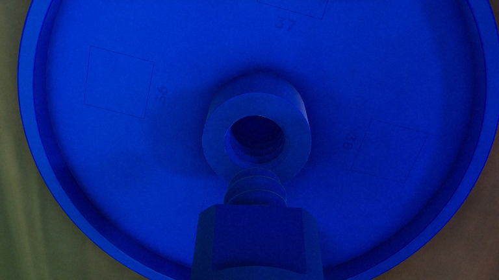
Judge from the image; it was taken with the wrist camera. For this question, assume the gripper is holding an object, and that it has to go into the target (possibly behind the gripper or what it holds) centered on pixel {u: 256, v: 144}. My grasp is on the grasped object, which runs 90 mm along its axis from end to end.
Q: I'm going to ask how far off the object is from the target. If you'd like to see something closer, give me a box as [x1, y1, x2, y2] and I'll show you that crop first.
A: [160, 40, 400, 280]
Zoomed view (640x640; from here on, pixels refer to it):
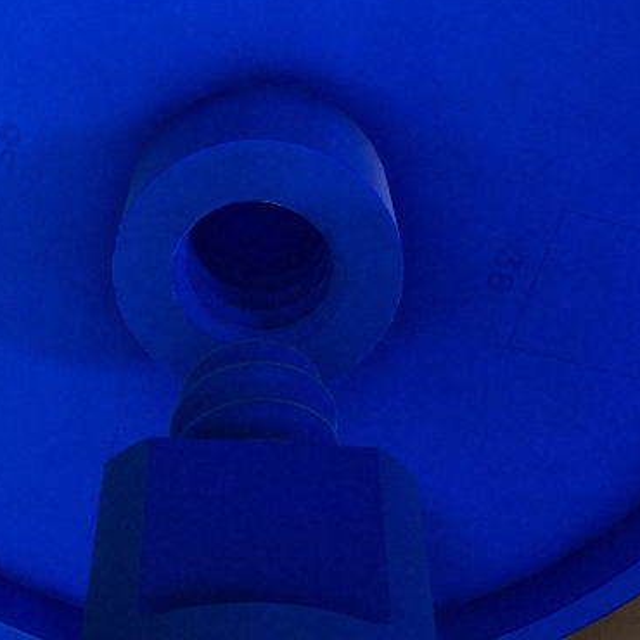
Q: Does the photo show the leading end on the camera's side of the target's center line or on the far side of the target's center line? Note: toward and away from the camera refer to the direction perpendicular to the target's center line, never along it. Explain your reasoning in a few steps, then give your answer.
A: Leading end at [255, 379], target at [256, 278]
Gap along the axis ≈ 21.5 mm
Pushed straight in, it lands at [256, 305]
Its miss has a component of 26.8 px away from the camera
Scale that way ≈ 5.93 px/mm
Offset = 26.8 / 5.93 = 4.5 mm
Answer: Far side
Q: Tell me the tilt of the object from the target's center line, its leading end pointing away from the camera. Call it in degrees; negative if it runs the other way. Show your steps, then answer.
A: Leading end at [255, 379]
30 mm back along its center line: [254, 565]
If it were straight, that would be at [251, 518]
The difference has a component of 52.2 px away from the camera
At about 6.98 px/mm, that's 52.2 / 6.98 = 7.5 mm
Its back end leans asin(7.5 / 30) = 14° that way, so its leading end points towards the camera
Answer: -14
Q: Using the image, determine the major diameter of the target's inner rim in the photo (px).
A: 174
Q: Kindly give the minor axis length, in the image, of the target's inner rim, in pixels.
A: 153
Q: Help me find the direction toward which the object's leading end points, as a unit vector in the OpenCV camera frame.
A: [0.01, -0.65, 0.76]
